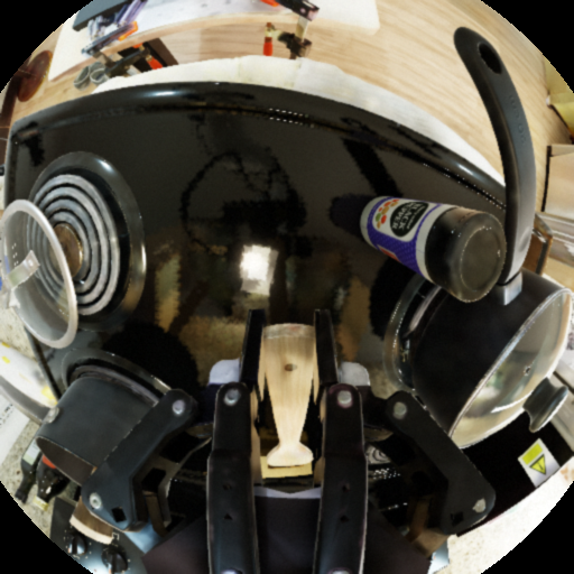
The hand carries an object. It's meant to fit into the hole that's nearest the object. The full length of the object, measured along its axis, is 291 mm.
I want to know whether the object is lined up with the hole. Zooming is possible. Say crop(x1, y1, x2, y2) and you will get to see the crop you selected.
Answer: crop(250, 390, 390, 530)
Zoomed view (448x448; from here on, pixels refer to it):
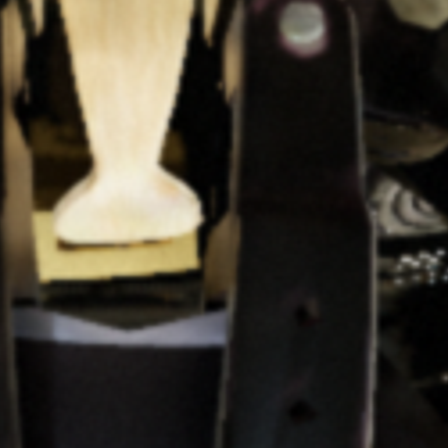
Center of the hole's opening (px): (114, 238)
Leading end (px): (127, 237)
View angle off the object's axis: 11.3°
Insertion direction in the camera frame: [-0.20, 0.62, 0.76]

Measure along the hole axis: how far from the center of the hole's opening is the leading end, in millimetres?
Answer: Unclear from nearly end-on: roughly 0 to 24 mm. A look from the side would settle it.
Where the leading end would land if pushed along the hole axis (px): (125, 237)
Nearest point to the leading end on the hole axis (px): (115, 238)

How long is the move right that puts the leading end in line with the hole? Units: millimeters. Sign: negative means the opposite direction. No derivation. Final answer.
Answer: -5.4

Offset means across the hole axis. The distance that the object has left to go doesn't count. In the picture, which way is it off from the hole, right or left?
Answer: right

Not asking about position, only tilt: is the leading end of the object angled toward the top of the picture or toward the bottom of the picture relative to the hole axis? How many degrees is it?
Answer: Down, 14.5°

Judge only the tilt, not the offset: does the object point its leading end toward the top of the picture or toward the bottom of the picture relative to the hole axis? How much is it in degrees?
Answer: Down, 14.5°
